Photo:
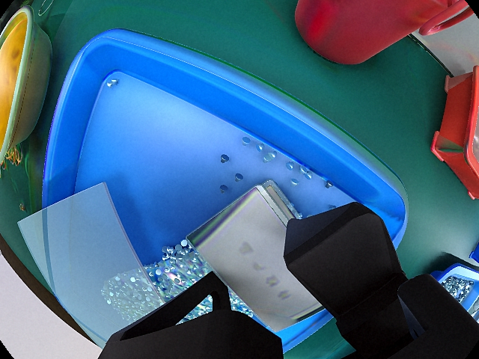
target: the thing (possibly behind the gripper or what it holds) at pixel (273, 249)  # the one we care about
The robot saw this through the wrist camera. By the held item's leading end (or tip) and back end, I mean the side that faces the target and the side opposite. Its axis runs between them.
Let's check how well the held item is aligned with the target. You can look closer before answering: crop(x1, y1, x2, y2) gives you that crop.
crop(160, 129, 390, 359)
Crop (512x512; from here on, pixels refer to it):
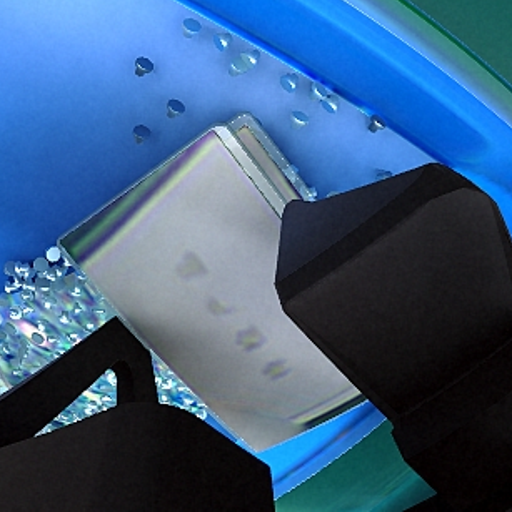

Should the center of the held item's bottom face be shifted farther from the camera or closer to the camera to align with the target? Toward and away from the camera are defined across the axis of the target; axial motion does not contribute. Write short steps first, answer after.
Leading end at x=244, y=320, target at x=252, y=269
Gap along the axis ≈ 31.5 mm
Pushed straight on, it lands at x=239, y=263
Its miss has a component of 7.3 px closer to the camera
Scale that way ≈ 2.38 px/mm
Offset = 7.3 / 2.38 = 3.1 mm
Answer: Farther

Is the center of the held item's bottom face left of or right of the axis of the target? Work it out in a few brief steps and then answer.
Leading end at x=244, y=320, target at x=252, y=269
Gap along the axis ≈ 31.5 mm
Pushed straight on, it lands at x=239, y=263
Its miss has a component of 12.0 px left
Scale that way ≈ 2.9 px/mm
Offset = 12.0 / 2.9 = 4.1 mm
Answer: Left

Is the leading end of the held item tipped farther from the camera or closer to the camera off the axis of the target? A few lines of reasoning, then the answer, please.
Leading end at x=244, y=320
10 mm back along its center line: x=243, y=340
If it were straight, that would be at x=246, y=343
The difference has a component of 3.3 px closer to the camera
At about 2.67 px/mm, that's 3.3 / 2.67 = 1.2 mm
Its back end leans asin(1.2 / 10) = 7° that way, so its leading end points farther from the camera
Answer: Farther

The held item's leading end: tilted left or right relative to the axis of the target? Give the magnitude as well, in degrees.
Right, 3°

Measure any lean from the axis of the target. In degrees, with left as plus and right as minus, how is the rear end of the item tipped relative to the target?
+3°

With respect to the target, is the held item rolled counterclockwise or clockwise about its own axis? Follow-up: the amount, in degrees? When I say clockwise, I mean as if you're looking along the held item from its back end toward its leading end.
0°

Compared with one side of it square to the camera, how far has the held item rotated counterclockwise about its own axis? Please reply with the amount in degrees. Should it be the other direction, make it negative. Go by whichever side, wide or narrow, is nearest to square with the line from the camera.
36
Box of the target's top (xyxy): [92, 107, 389, 379]
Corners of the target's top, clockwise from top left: x=92, y=221, x=247, y=107, x=389, y=300, x=251, y=379
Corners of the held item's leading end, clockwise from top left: x=55, y=239, x=222, y=116, x=410, y=371, x=254, y=451
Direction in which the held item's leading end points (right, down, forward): [0.15, -0.11, 0.98]
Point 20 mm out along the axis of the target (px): x=256, y=303
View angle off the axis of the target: 33°
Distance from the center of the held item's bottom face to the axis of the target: 5.2 mm
